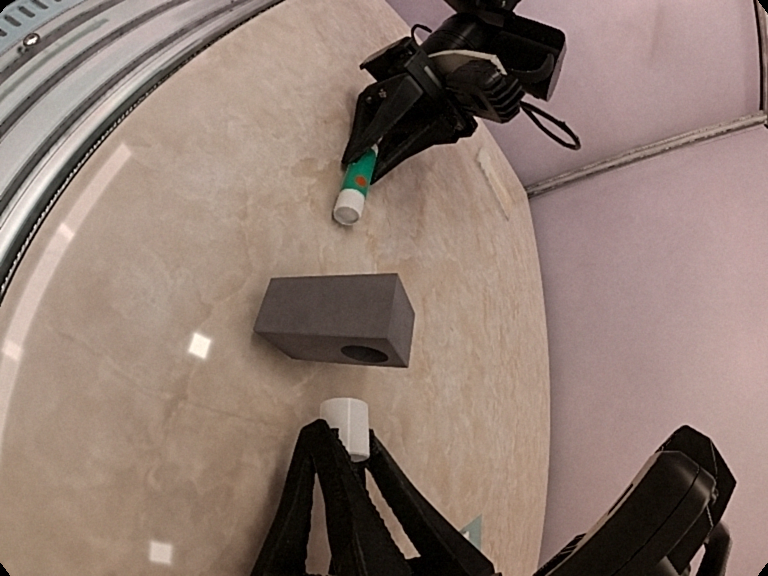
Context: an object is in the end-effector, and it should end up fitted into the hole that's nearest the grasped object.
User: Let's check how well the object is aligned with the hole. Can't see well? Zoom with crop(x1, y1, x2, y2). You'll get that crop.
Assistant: crop(280, 270, 460, 450)
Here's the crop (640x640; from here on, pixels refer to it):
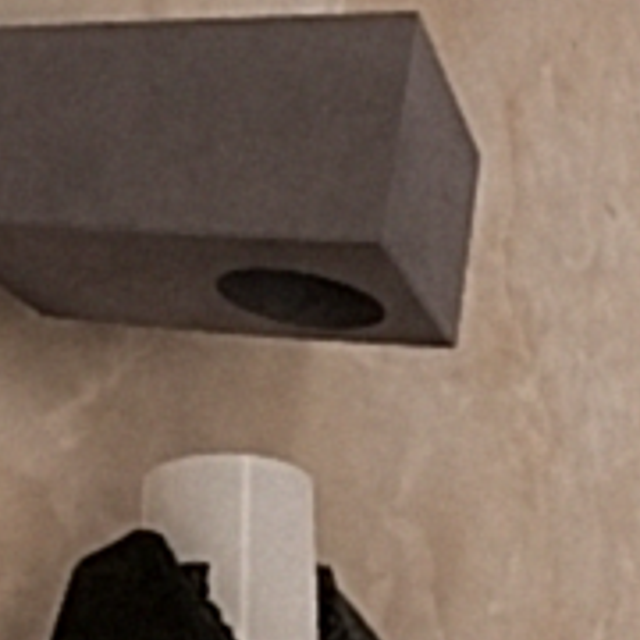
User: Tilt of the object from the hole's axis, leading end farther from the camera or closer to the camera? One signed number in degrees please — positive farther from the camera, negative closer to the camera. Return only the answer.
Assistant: 13
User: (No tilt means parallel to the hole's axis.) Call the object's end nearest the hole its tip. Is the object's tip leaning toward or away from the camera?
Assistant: It's leaning away from the camera.
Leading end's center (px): [228, 485]
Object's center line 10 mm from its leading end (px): [228, 567]
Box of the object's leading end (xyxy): [144, 454, 312, 513]
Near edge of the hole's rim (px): [306, 272]
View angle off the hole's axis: 72 degrees
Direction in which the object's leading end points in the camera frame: [-0.06, -0.75, 0.66]
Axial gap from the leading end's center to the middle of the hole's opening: 23.5 mm
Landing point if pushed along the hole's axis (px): [265, 298]
